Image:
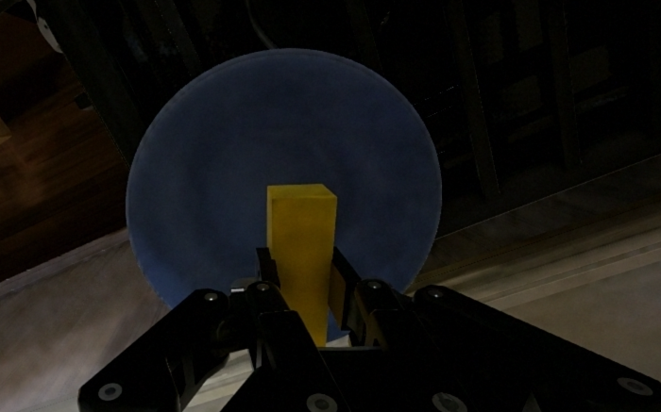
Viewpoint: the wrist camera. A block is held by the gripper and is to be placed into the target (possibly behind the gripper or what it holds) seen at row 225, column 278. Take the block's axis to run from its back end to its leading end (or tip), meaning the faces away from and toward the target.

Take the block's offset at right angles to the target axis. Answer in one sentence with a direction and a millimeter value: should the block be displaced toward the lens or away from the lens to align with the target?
It should be displaced 14.9 mm toward the lens.
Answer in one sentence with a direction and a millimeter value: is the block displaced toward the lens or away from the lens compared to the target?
It is displaced 14.9 mm away from the lens.
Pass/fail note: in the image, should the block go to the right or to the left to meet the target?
To the left
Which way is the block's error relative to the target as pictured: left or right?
Right
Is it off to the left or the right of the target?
right
